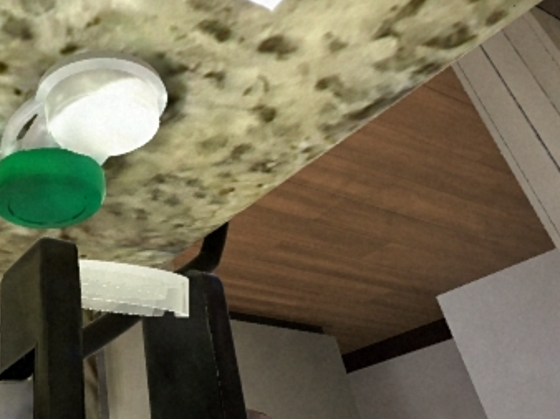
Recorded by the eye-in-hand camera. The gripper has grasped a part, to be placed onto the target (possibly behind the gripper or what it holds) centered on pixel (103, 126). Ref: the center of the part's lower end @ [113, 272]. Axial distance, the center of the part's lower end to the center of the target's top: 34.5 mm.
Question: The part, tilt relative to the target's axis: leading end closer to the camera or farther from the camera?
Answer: Closer
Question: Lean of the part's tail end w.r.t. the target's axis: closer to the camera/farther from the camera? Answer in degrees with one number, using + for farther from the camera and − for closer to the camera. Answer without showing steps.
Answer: +17
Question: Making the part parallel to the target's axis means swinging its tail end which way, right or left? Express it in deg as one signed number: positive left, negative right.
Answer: -12
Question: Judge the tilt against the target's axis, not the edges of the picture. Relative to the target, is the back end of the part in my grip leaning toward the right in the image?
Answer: No
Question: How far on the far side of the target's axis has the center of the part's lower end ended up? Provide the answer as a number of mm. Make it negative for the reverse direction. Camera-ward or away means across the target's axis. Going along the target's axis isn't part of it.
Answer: +6
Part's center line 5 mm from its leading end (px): [111, 296]
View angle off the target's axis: 52°
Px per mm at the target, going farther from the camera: 2.6
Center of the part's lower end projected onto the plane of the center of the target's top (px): [101, 141]
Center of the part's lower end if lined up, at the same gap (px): [116, 260]
